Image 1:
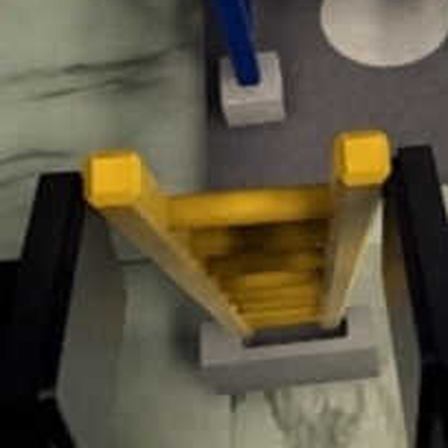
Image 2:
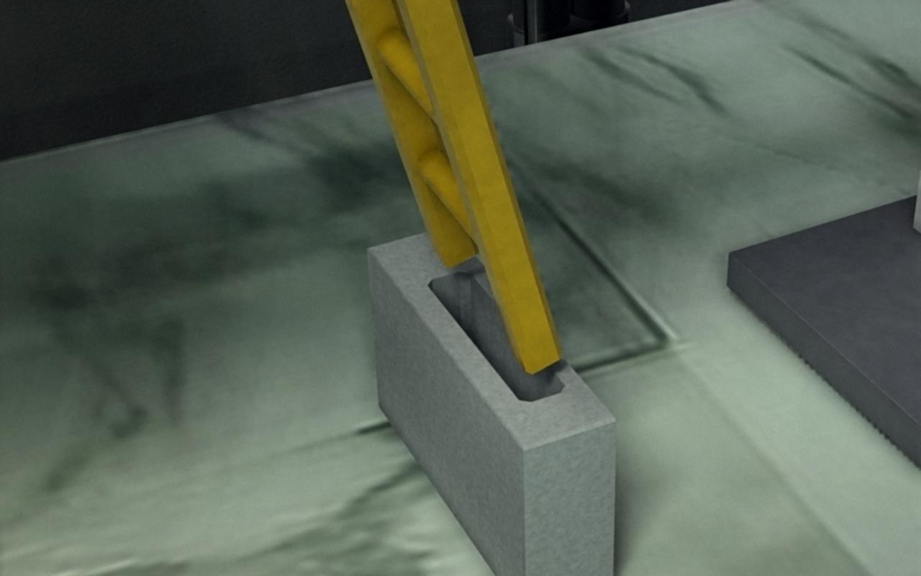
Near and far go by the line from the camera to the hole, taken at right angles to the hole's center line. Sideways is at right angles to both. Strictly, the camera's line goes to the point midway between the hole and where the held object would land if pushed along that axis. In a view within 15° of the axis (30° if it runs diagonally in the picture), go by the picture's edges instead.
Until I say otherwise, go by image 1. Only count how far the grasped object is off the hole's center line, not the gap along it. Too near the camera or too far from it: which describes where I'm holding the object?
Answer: Too far from it.
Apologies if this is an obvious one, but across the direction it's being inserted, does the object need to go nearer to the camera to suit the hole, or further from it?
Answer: nearer
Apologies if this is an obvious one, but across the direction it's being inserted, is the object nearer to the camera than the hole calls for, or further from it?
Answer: further
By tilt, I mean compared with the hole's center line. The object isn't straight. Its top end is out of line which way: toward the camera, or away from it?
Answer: toward
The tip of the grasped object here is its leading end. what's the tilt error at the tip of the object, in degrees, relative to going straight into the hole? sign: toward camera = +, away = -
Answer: -16°
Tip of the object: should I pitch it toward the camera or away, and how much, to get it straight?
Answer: Toward, 16°
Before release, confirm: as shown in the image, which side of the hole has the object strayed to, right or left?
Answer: Left
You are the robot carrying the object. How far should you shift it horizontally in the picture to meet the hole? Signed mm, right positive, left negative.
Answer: +2 mm
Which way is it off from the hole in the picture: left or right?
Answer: Left
